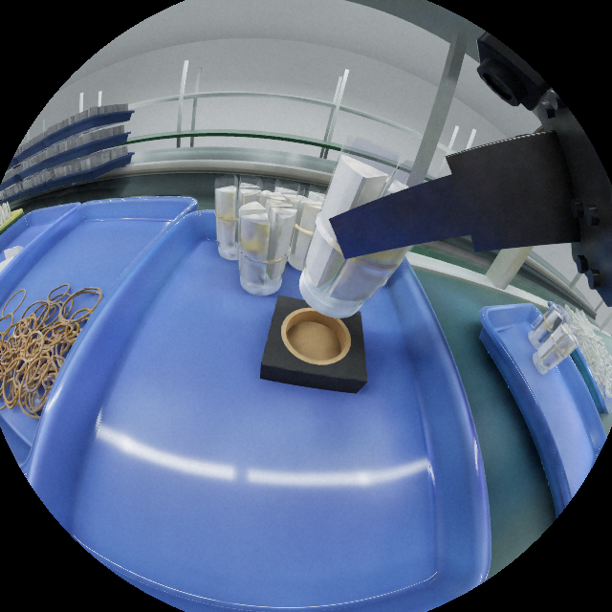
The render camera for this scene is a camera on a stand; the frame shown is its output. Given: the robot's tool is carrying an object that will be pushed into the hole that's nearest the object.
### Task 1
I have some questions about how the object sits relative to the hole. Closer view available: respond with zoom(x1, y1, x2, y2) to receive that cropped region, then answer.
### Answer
zoom(180, 100, 560, 480)
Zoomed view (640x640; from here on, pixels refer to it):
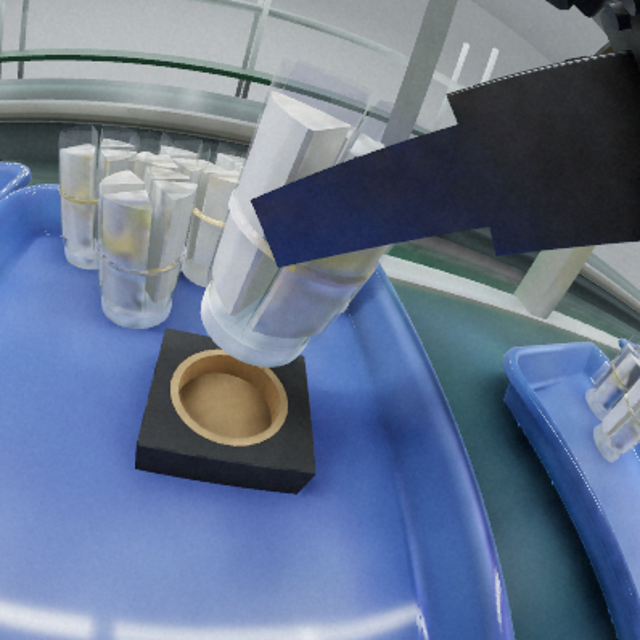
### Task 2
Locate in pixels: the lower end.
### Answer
(253, 322)
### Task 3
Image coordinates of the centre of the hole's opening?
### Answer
(230, 393)
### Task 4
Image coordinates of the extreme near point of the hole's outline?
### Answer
(215, 434)
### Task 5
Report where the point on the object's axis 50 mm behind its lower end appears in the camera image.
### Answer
(322, 195)
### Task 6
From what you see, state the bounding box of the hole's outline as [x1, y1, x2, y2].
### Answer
[178, 354, 280, 438]
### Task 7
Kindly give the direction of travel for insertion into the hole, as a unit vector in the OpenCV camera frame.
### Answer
[-0.19, 0.70, 0.69]
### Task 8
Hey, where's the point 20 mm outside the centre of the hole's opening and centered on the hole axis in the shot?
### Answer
(243, 357)
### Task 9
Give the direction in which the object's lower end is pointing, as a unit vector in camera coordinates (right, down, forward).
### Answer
[-0.27, 0.58, 0.77]
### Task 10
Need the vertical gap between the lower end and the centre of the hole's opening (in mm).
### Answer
33.1 mm
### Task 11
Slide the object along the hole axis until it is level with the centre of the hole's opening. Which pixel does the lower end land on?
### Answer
(230, 385)
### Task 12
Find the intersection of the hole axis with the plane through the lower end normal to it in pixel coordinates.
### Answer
(253, 329)
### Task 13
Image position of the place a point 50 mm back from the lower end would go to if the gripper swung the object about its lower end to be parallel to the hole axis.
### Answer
(302, 179)
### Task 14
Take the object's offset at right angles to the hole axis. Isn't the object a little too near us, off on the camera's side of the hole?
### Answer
No
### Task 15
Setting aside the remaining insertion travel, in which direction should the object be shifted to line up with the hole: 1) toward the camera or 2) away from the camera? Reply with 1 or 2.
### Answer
1
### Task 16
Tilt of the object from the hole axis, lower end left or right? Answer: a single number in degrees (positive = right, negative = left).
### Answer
-6.9
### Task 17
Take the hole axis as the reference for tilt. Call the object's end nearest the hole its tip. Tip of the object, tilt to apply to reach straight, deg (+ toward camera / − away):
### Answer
6.2°
